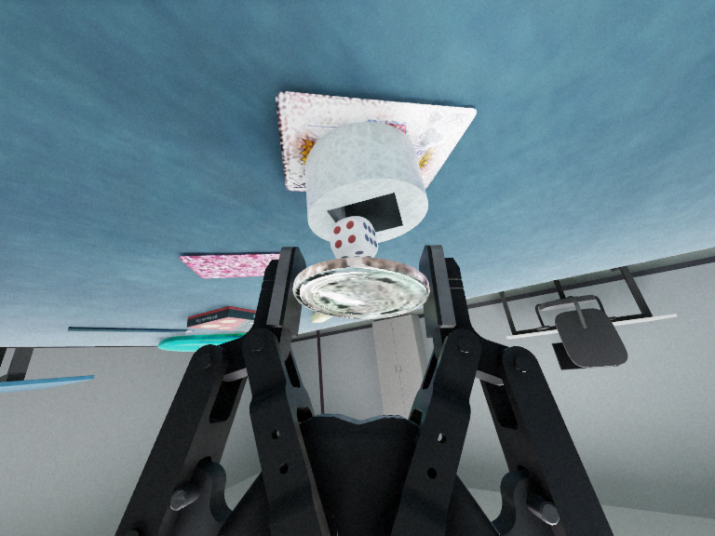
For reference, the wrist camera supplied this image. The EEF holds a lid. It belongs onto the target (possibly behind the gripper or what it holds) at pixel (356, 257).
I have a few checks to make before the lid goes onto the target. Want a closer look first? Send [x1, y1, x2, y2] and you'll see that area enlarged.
[240, 150, 470, 380]
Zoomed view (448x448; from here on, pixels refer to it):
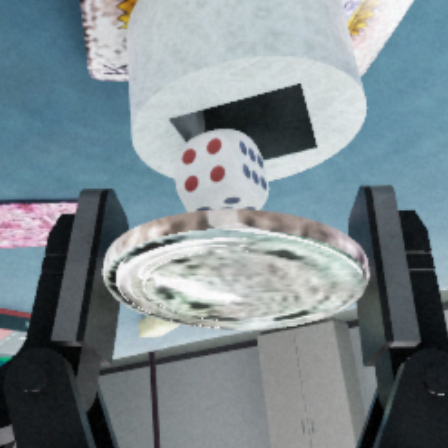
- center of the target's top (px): (226, 210)
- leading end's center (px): (235, 275)
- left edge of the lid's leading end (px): (109, 276)
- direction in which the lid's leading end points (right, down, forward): [0.02, -0.88, 0.48]
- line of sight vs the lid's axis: 66.4°
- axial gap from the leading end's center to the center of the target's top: 15.6 mm
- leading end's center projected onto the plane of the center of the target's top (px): (228, 214)
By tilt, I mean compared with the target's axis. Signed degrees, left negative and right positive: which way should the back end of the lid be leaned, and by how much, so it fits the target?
+6.9°
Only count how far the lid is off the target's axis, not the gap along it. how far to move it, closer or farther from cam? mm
closer, 2.6 mm
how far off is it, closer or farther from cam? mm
farther, 2.6 mm
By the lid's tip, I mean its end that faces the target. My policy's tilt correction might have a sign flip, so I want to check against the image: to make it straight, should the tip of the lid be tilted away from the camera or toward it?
The tip should be tilted toward the camera.
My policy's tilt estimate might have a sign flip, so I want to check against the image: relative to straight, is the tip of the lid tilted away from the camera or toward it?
The tip is tilted away from the camera.
